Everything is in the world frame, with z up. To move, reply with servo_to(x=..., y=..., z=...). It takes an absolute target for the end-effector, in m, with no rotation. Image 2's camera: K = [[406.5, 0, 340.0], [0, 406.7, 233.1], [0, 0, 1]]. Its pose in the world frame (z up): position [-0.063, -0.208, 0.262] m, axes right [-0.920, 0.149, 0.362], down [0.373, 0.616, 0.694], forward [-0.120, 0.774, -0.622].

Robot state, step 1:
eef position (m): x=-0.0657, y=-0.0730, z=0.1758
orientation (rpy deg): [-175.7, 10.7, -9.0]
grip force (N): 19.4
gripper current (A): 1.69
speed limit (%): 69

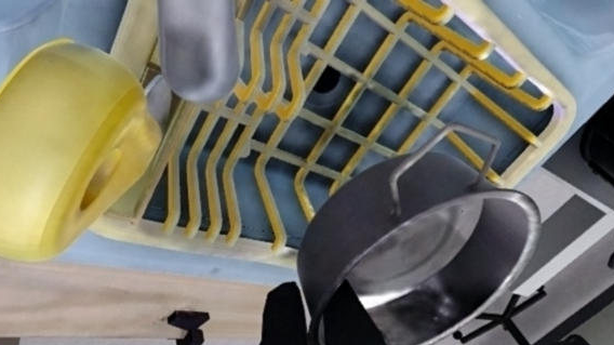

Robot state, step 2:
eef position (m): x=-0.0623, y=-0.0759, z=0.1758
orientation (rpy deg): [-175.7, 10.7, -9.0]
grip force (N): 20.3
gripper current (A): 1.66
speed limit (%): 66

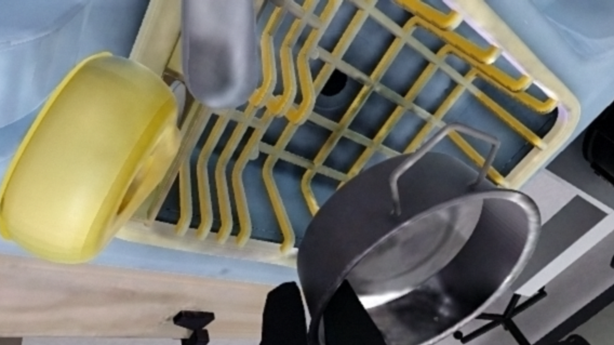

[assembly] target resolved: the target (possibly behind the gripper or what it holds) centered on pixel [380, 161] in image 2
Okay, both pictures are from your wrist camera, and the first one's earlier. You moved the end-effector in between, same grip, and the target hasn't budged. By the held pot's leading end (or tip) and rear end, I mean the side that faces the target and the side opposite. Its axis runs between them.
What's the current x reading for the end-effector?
-0.0623
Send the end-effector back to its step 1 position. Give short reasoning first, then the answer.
Now at x=-0.0623, y=-0.0759, z=0.1758
Move by x=-0.0034, y=0.0029, z=0.0000
x: -0.0623 - 0.0034 = -0.0657
y: -0.0759 + 0.0029 = -0.0730
z: 0.1758 + 0.0000 = 0.1758
So: servo_to(x=-0.0657, y=-0.0730, z=0.1758)
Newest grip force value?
20.3 N
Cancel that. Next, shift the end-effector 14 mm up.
servo_to(x=-0.0623, y=-0.0759, z=0.1898)
